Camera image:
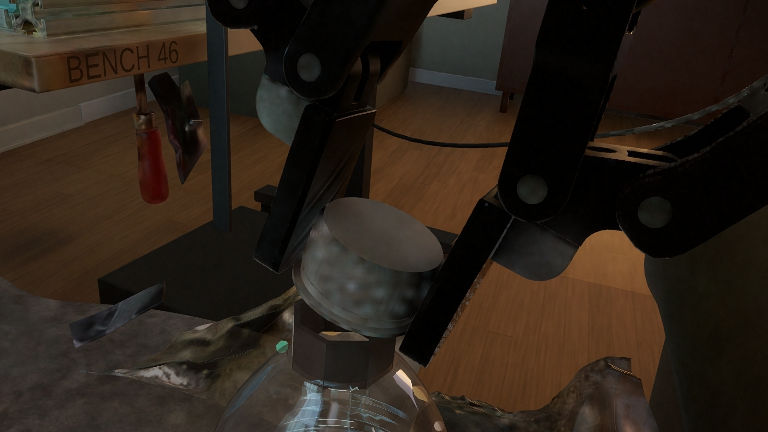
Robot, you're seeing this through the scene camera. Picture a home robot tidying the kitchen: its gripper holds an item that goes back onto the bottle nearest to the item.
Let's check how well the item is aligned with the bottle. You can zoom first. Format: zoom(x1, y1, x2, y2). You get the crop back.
zoom(250, 190, 450, 390)
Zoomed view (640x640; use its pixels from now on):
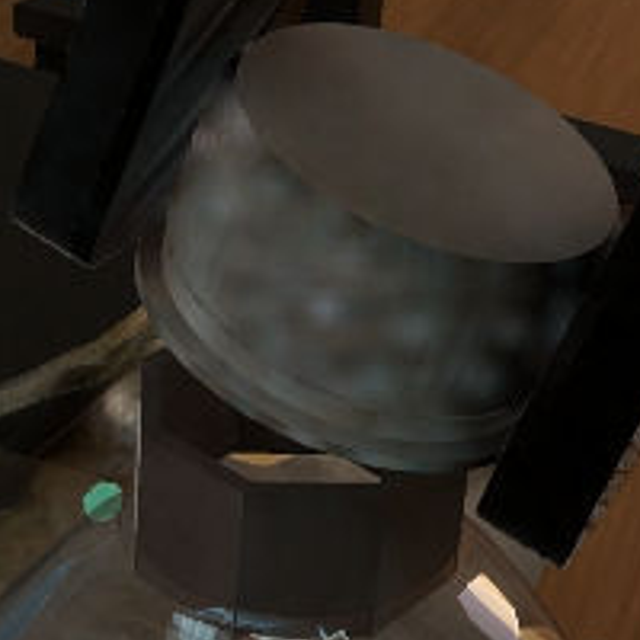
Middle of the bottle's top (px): (304, 397)
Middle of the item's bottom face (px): (348, 319)
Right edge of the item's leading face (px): (554, 385)
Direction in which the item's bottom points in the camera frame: [-0.36, 0.82, 0.44]
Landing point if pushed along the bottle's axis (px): (340, 405)
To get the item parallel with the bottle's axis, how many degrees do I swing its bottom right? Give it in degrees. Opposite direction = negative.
15
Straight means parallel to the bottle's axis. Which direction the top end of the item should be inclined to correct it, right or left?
It should be inclined to the left.
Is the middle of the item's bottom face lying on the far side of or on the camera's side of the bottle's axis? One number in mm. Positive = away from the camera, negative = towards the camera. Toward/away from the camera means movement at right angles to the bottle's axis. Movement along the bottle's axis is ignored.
-0.7
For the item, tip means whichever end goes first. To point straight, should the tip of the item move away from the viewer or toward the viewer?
toward
